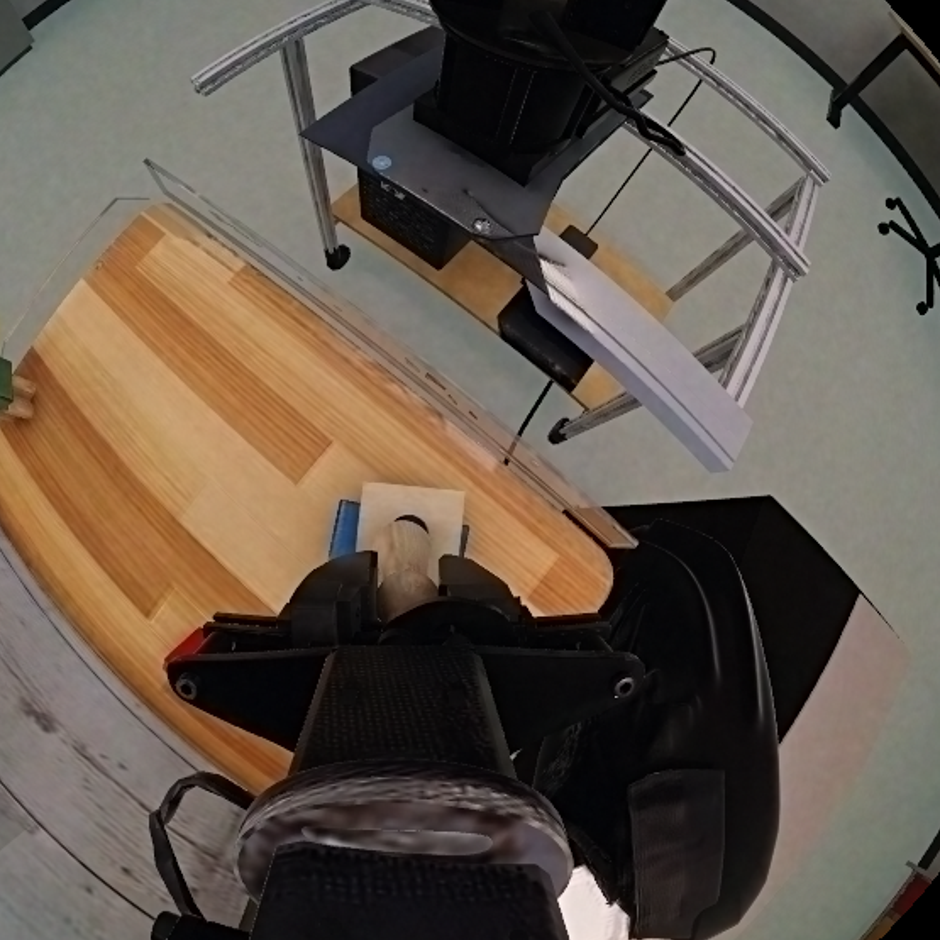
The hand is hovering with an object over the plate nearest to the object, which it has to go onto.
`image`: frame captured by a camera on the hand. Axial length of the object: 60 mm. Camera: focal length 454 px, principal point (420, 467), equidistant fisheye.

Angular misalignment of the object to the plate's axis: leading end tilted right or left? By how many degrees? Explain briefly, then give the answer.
Leading end at (402, 548)
50 mm back along its center line: (407, 602)
If it were straight, that would be at (405, 560)
The difference has a component of 2.4 px right
At about 3.37 px/mm, that's 2.4 / 3.37 = 0.7 mm
Its tail end leans asin(0.7 / 50) = 1° that way, so its leading end points left
Answer: 1° left
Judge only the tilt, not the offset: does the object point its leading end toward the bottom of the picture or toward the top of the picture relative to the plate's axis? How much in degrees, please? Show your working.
Leading end at (402, 548)
50 mm back along its center line: (407, 602)
If it were straight, that would be at (405, 560)
The difference has a component of 42.5 px toward the bottom of the picture
At about 3.3 px/mm, that's 42.5 / 3.3 = 12.9 mm
Its tail end leans asin(12.9 / 50) = 15° that way, so its leading end points toward the top of the picture
Answer: 15° up
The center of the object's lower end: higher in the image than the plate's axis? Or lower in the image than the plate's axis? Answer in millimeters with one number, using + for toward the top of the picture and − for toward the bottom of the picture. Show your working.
Leading end at (402, 548), plate at (409, 535)
Gap along the axis ≈ 12.7 mm
Pushed straight on, it lands at (401, 546)
Its miss has a component of 10.7 px toward the bottom of the picture
Scale that way ≈ 2.3 px/mm
Offset = 10.7 / 2.3 = 4.7 mm
Answer: -4.7
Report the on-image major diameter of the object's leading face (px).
59
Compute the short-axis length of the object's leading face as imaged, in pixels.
55
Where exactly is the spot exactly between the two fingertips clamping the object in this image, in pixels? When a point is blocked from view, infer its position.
(408, 582)
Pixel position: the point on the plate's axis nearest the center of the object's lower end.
(410, 536)
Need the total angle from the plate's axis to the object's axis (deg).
15
